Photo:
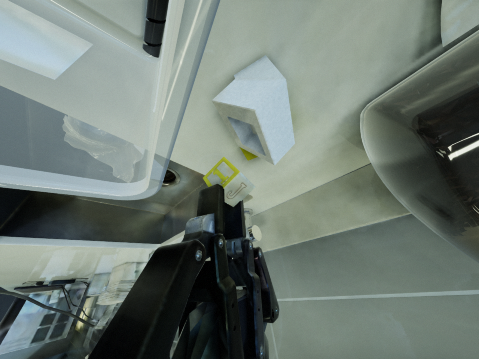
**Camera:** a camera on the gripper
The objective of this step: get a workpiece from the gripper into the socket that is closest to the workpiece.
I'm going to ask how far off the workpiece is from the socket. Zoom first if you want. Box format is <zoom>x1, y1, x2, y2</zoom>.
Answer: <zoom>210, 100, 320, 210</zoom>
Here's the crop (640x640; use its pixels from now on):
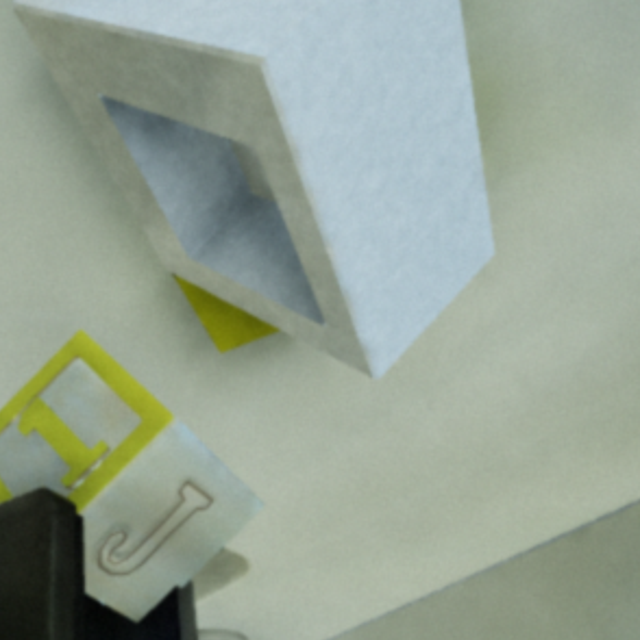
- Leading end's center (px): [174, 417]
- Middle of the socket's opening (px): [214, 213]
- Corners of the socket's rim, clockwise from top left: [97, 94], [253, 144], [327, 327], [189, 259]
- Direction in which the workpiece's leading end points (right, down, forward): [0.69, -0.72, -0.03]
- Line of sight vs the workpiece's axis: 89°
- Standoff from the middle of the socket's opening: 25.5 mm
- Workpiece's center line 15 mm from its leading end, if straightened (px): [111, 483]
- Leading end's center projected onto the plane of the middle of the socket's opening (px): [278, 309]

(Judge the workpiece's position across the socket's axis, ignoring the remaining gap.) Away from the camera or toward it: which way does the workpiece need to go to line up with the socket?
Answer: toward

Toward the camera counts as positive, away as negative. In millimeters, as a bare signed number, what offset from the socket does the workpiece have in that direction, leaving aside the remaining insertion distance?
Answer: -9.9

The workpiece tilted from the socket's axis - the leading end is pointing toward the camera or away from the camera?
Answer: Toward

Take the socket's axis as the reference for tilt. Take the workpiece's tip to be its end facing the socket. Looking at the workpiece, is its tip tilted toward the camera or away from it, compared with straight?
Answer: toward

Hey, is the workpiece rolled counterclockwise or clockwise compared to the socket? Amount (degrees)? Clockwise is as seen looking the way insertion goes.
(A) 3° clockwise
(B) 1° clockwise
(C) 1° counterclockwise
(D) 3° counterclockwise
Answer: D

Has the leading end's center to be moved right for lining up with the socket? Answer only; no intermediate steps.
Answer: No

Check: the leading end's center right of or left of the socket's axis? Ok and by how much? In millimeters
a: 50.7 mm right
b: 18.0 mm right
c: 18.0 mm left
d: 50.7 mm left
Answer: b

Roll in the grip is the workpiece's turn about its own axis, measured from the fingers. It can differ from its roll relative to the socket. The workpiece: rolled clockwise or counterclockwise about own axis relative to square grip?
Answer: Counterclockwise
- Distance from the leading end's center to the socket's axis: 20.5 mm
